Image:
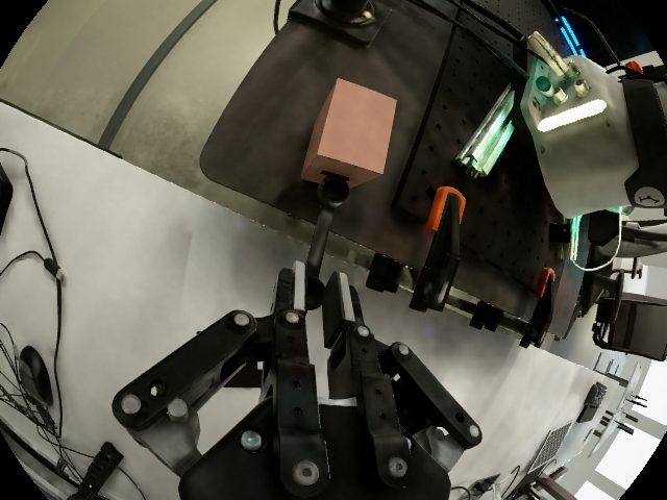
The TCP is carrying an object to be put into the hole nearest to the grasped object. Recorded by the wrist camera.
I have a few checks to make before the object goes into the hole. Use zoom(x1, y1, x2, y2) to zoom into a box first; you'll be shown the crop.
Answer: zoom(240, 130, 390, 280)
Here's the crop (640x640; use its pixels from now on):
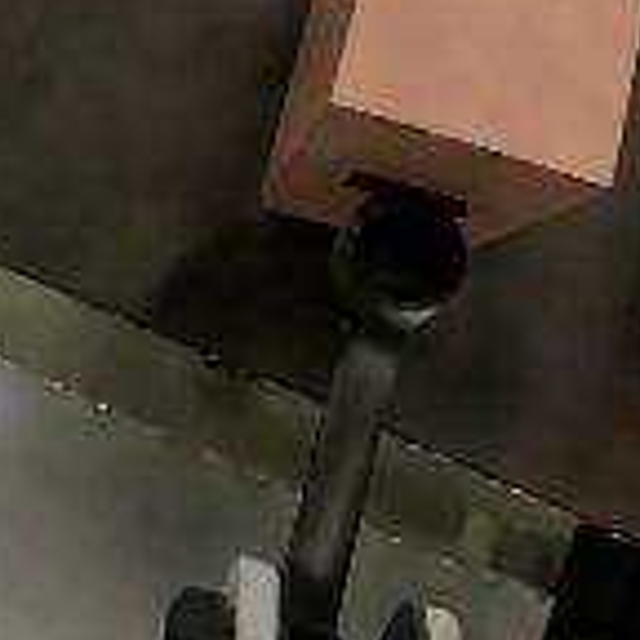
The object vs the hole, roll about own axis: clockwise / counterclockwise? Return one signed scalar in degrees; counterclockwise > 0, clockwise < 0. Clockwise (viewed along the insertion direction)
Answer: -2
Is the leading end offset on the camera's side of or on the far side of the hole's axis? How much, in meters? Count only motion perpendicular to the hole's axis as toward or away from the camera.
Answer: Can't tell exactly from this view: probably between 0.010 m to the camera's side and 0.002 m to the far side. A closer look or another angle would help.
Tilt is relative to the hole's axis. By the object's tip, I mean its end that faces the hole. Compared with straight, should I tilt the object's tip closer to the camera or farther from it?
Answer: Closer to the camera.
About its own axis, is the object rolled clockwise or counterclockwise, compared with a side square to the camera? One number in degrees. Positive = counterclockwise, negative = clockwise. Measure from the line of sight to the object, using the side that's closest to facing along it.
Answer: -14
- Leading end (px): (411, 204)
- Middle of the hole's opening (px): (413, 195)
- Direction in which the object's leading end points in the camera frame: [0.21, -0.96, 0.21]
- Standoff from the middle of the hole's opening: 0.001 m
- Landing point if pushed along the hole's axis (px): (413, 195)
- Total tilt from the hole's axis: 14°
